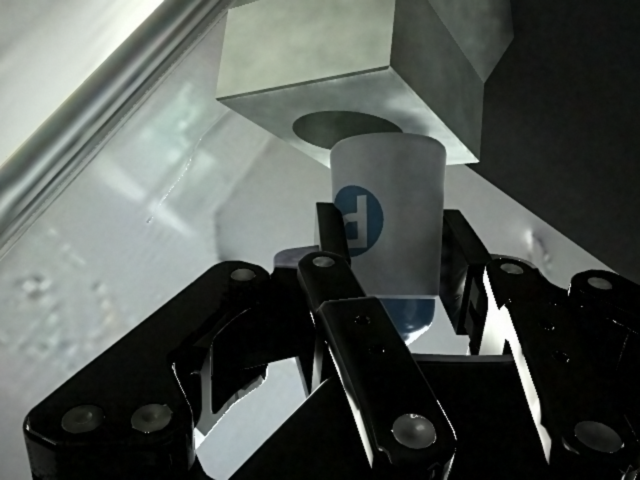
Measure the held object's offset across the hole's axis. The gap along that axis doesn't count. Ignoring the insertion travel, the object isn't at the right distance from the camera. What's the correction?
Move it farther from the camera.

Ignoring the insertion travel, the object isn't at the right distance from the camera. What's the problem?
It's too close to the camera.

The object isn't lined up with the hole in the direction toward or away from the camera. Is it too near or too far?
Too near

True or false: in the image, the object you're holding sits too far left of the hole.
False

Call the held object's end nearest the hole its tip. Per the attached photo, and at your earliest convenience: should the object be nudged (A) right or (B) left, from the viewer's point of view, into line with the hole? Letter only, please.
B

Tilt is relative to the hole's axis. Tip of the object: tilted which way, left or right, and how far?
5° to the left

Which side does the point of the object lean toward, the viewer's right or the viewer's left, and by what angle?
The viewer's left, 5°

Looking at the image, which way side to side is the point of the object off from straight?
Left

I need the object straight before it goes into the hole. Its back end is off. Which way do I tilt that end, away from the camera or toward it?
Toward the camera.

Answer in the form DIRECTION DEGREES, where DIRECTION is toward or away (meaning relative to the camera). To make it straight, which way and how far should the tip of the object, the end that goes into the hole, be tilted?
away 5
